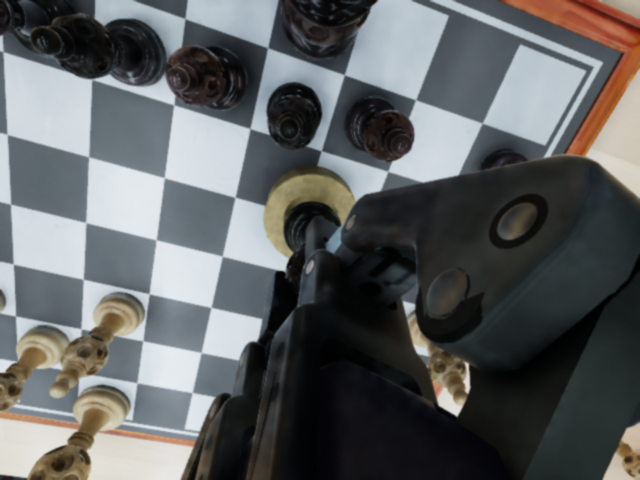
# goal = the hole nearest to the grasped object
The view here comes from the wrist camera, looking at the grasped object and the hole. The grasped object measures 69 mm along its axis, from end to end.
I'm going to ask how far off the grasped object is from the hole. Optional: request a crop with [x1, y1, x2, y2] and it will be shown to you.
[230, 160, 360, 290]
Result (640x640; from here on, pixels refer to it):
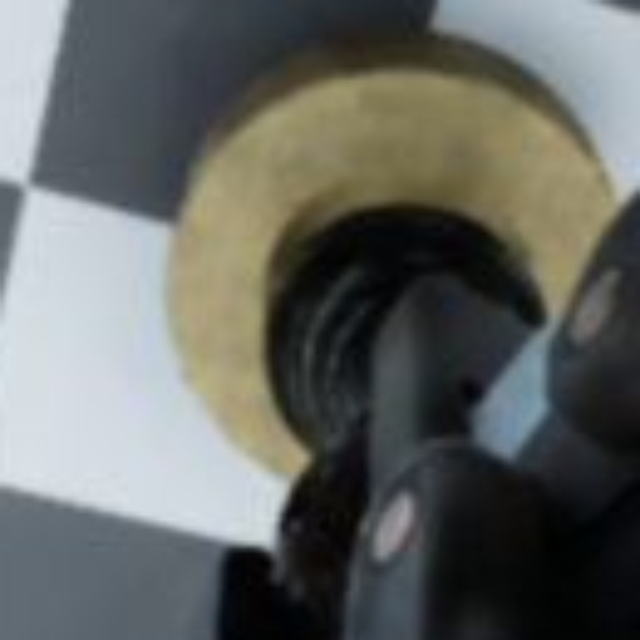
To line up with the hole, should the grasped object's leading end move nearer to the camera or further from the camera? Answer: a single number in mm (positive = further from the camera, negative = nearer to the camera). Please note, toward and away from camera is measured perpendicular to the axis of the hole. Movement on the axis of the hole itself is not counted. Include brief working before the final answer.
Leading end at (408, 334), hole at (402, 303)
Gap along the axis ≈ 15.1 mm
Pushed straight in, it lands at (404, 281)
Its miss has a component of 22.0 px nearer to the camera
Scale that way ≈ 8.63 px/mm
Offset = 22.0 / 8.63 = 2.5 mm
Answer: 2.5
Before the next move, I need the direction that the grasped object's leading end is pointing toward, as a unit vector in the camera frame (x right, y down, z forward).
[-0.03, -0.42, 0.91]
